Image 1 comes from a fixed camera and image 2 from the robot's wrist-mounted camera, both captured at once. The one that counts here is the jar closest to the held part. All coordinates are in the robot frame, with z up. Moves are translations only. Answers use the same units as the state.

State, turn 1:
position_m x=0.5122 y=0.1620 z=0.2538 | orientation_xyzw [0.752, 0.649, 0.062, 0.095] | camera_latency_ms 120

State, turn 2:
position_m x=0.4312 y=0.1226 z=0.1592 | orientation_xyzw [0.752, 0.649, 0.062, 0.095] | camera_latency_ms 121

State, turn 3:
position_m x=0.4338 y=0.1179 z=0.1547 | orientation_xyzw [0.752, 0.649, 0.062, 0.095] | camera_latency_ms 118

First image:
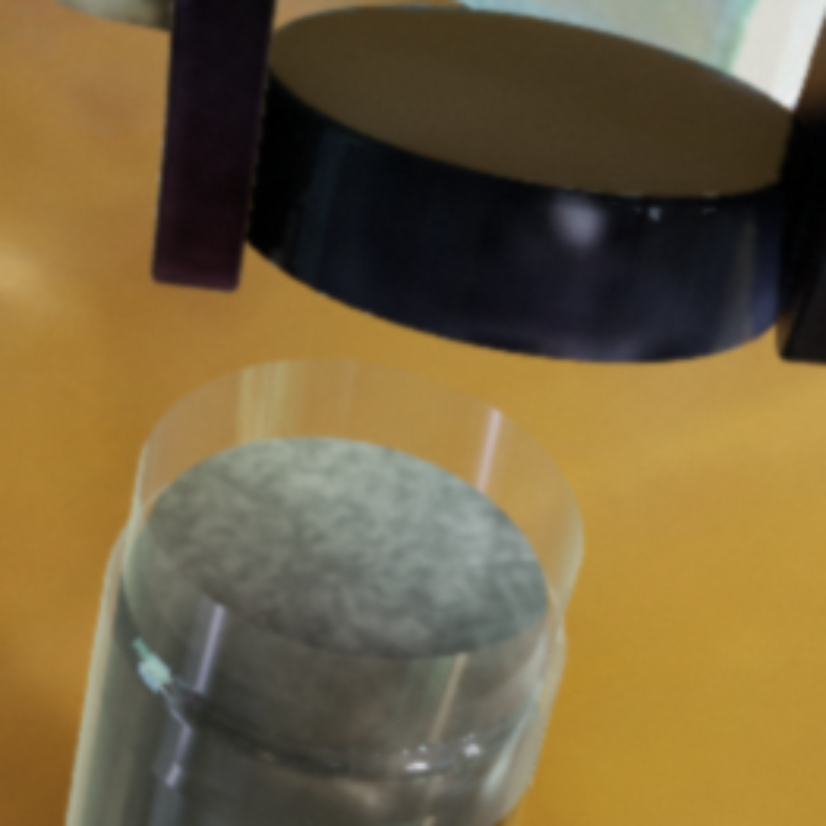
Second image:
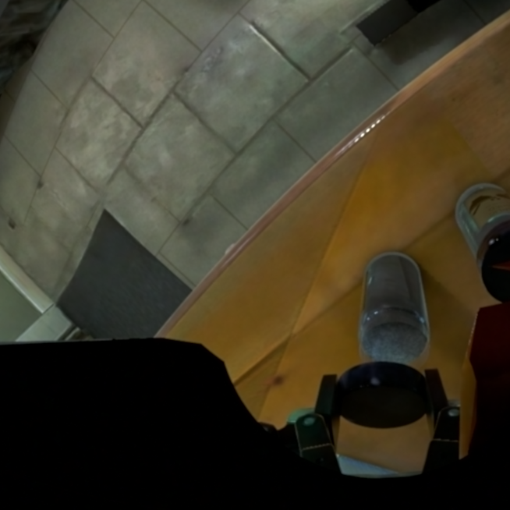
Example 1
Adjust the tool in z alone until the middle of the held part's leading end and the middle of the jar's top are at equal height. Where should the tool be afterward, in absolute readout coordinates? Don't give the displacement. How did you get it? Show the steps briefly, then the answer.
Now at x=0.4338 y=0.1179 z=0.1547
Move by x=0.0000 y=0.0000 z=-0.0378
x: 0.4338 + 0.0000 = 0.4338
y: 0.1179 + 0.0000 = 0.1179
z: 0.1547 - 0.0378 = 0.1169
Final answer: x=0.4338 y=0.1179 z=0.1169
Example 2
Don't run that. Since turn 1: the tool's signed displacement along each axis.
x=-0.0784 y=-0.0441 z=-0.0991
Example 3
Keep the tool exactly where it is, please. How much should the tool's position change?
x=0.0000 y=0.0000 z=0.0000
